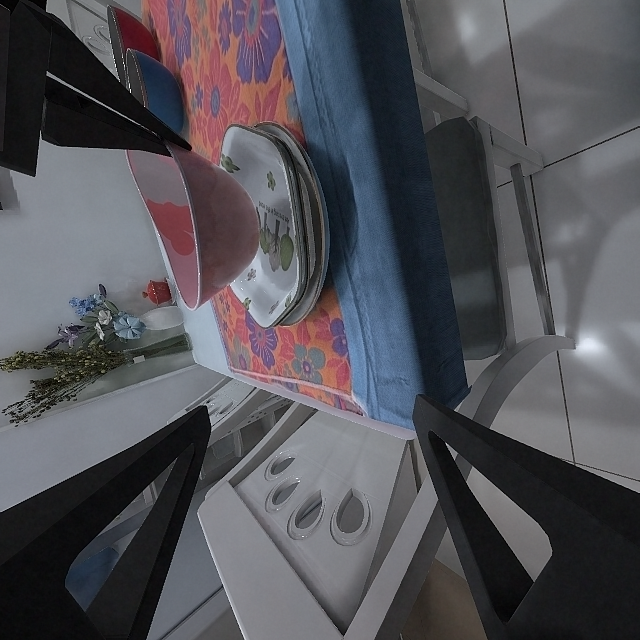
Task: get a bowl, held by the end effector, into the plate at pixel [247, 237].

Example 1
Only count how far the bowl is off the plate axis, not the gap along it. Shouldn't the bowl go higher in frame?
No
